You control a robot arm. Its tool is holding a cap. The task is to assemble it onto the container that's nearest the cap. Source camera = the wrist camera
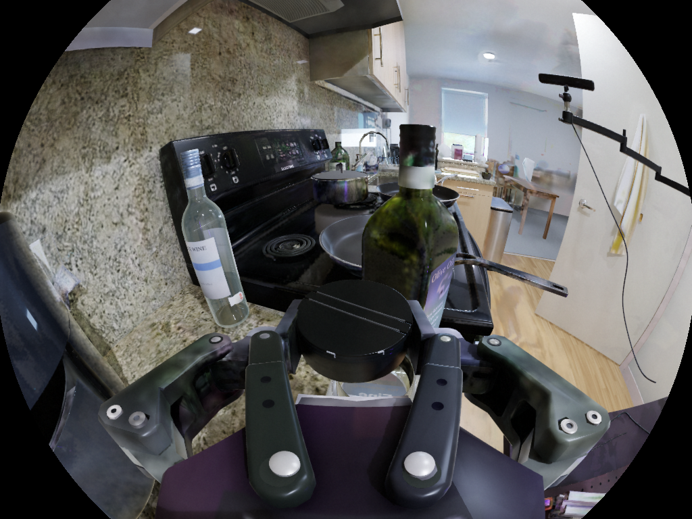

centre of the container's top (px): (375, 372)
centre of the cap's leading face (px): (354, 339)
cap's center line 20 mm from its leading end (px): (354, 309)
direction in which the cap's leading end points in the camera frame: [0.02, 0.89, 0.46]
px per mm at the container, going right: 1.6
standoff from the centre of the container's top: 36 mm
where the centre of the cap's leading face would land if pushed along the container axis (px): (354, 376)
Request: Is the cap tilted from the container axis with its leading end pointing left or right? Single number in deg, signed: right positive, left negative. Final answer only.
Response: -1
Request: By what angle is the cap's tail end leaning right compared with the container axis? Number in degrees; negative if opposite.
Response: 1
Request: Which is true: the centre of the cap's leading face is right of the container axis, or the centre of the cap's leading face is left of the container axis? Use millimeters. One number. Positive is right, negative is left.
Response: -13
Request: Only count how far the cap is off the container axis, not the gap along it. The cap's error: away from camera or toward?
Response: Toward the camera.
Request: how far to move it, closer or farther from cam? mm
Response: farther, 4 mm
